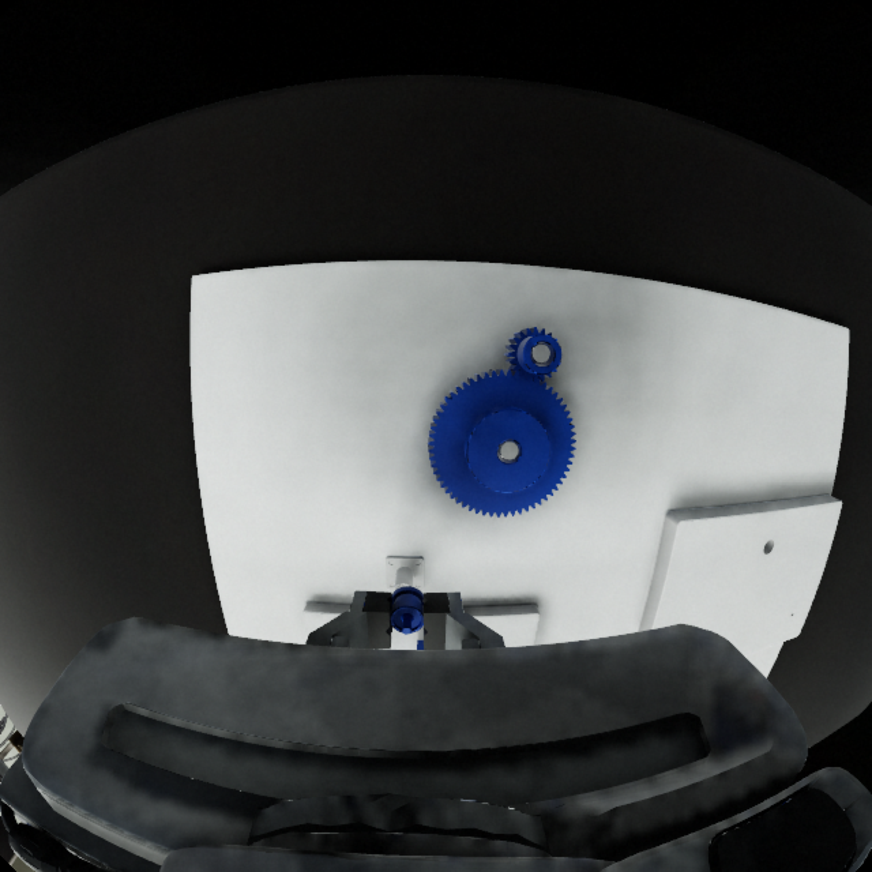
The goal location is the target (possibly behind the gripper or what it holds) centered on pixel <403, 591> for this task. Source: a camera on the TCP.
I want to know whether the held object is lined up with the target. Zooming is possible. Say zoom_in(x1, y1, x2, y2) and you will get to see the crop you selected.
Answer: zoom_in(340, 520, 480, 660)
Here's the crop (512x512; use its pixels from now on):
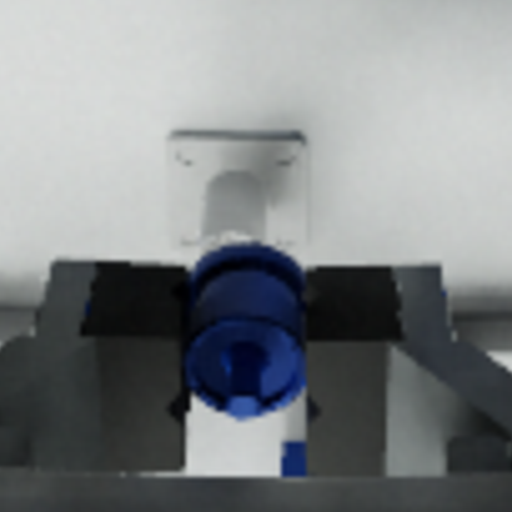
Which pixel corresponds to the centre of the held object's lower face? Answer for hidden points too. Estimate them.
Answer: (248,294)
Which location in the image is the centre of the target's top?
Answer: (230,260)
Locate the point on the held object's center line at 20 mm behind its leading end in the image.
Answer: (244,395)
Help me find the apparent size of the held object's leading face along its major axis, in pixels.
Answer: 130 px
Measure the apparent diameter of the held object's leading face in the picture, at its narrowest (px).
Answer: 107 px
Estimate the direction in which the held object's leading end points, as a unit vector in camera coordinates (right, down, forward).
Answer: [-0.04, -0.16, 0.99]
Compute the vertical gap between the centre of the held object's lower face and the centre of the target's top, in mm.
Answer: 9.7 mm
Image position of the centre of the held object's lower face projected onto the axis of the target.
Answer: (226,304)
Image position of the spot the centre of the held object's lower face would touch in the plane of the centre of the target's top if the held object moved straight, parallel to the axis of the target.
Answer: (251,250)
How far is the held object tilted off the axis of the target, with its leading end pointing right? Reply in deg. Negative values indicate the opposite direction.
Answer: -1
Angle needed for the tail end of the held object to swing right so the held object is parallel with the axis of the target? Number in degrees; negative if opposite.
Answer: -1
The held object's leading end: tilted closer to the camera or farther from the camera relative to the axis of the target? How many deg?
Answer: Farther, 2 deg
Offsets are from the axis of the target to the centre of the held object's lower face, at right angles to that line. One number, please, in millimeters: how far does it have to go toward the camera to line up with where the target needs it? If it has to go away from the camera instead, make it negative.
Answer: -1.6 mm
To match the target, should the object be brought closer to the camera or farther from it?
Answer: Farther
